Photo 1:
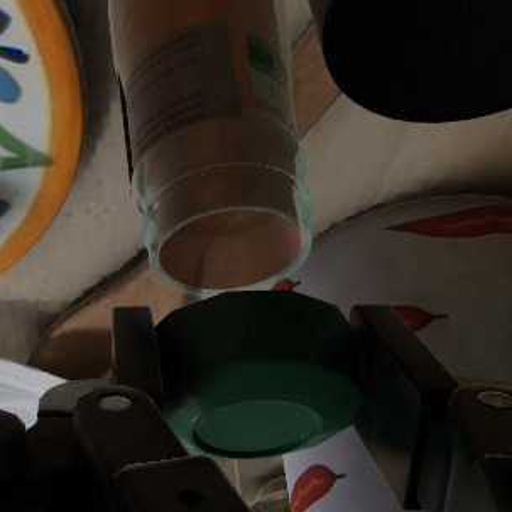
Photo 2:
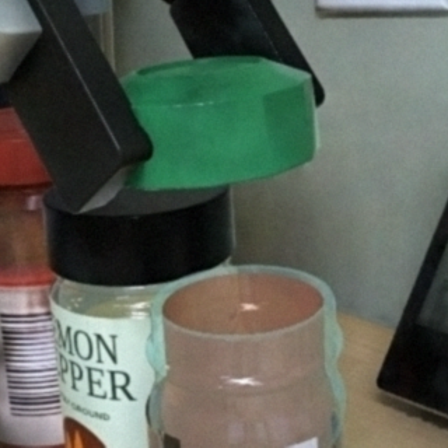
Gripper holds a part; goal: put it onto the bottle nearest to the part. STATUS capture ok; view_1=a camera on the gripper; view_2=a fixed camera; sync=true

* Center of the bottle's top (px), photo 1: (230, 255)
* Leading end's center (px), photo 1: (244, 349)
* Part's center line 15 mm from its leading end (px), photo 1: (253, 419)
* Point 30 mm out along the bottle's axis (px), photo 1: (248, 379)
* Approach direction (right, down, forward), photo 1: [-0.03, -0.86, 0.51]
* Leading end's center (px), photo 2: (209, 159)
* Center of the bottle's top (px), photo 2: (242, 298)
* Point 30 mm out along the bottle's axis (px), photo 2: (235, 143)
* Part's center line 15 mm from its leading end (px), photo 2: (200, 79)
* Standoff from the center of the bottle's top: 26.4 mm
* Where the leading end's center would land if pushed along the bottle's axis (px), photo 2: (216, 292)
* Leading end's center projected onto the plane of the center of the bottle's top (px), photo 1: (228, 239)
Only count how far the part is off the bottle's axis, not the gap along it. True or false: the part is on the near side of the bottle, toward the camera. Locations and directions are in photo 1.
True
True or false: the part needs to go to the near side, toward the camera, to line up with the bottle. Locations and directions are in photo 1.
False
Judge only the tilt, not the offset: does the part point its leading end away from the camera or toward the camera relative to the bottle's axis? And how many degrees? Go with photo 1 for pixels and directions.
Away, 3°
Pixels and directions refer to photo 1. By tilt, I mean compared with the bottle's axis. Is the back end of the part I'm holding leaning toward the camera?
Yes.
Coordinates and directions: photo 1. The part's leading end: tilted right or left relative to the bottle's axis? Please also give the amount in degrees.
Right, 1°
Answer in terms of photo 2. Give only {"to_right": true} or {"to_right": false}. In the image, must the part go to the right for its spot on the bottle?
{"to_right": true}
